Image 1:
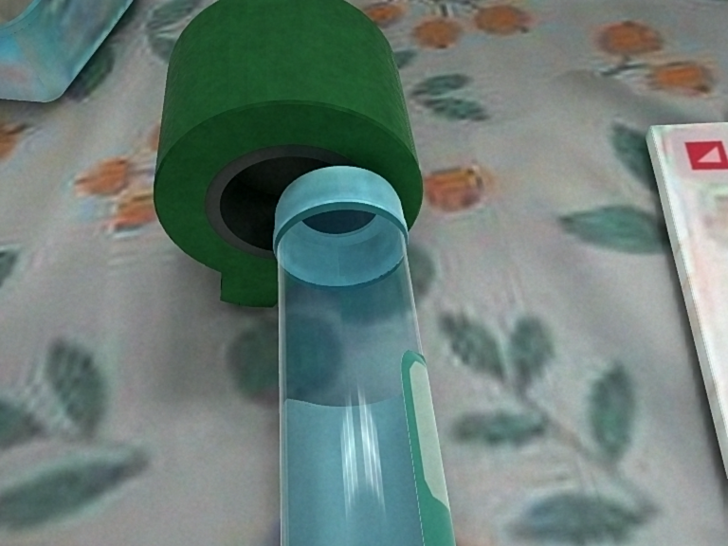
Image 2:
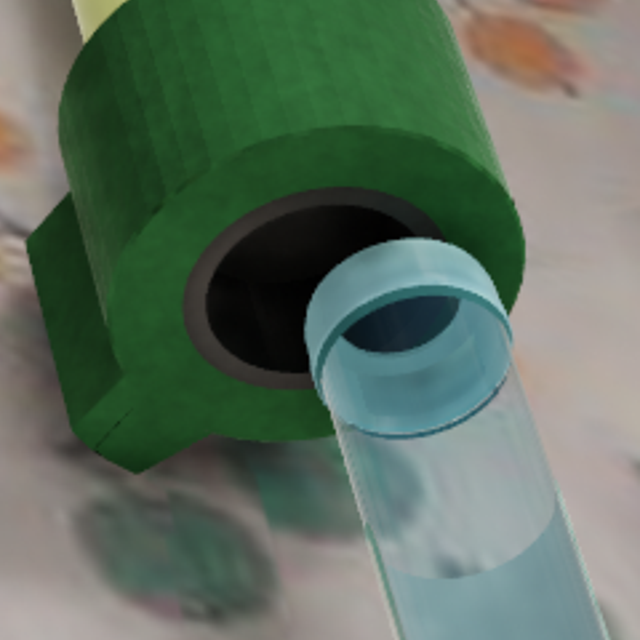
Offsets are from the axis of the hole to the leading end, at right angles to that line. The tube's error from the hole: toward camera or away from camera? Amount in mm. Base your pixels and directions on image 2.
Away from camera, 5 mm.

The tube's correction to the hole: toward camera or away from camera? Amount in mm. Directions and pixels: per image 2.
Toward camera, 5 mm.

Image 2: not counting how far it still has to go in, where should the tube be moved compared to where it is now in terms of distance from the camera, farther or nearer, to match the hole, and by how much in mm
nearer, 5 mm

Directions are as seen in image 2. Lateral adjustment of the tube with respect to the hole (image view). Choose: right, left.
Left
